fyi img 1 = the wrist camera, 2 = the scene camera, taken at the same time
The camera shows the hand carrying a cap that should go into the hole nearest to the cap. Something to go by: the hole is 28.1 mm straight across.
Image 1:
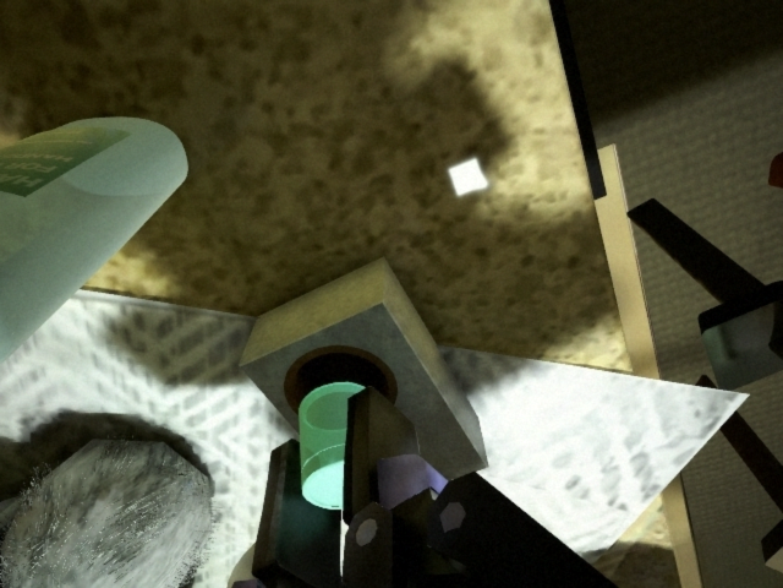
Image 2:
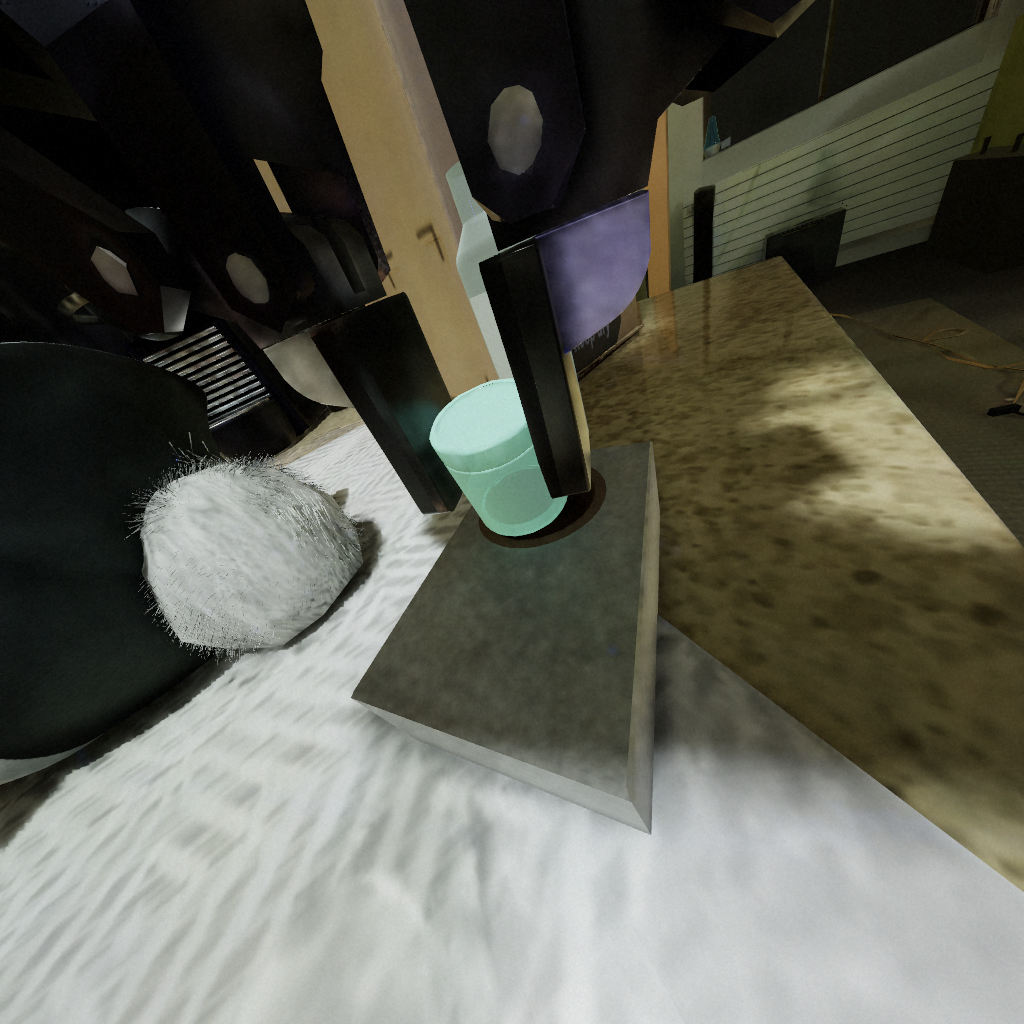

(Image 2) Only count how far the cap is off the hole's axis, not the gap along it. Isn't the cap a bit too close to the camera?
Yes

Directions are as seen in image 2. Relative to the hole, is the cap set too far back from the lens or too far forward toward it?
Too far forward toward the lens, 1.2 mm.

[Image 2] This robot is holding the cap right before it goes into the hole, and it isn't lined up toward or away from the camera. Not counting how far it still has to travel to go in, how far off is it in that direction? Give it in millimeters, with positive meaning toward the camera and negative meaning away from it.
+1.2 mm

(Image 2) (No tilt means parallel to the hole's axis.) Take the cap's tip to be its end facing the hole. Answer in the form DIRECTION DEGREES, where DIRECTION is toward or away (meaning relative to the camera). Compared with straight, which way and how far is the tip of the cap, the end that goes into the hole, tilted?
away 12

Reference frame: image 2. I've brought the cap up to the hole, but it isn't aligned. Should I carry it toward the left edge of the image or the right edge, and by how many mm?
The right edge, 3.6 mm
